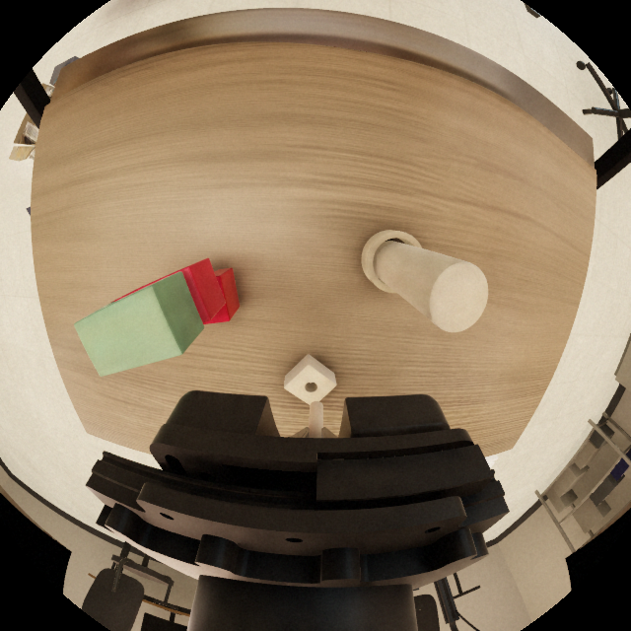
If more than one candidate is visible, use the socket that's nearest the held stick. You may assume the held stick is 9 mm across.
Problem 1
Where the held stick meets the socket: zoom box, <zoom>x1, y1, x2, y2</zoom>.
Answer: <zoom>270, 350, 370, 450</zoom>
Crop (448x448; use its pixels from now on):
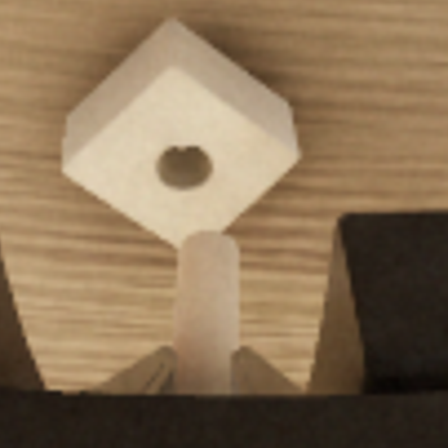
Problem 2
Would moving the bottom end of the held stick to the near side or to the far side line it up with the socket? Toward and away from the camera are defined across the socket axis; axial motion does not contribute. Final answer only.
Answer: far side
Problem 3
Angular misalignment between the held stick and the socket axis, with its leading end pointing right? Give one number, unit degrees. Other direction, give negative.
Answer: 4.1
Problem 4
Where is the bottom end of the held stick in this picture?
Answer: [208, 251]
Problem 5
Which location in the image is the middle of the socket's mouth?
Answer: [184, 168]
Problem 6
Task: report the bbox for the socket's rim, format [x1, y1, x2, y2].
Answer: [156, 146, 212, 190]
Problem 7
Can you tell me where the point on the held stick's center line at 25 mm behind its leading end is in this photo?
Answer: [204, 370]
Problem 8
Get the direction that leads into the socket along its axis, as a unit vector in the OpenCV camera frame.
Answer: [-0.05, -0.35, 0.94]
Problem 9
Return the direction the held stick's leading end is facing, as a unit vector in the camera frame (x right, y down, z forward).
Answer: [0.02, -0.36, 0.93]
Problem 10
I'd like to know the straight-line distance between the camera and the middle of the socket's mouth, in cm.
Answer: 19.9 cm
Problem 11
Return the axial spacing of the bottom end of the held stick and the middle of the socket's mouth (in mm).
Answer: 24.1 mm
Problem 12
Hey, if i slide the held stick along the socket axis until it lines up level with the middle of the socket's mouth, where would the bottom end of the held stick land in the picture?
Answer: [201, 158]
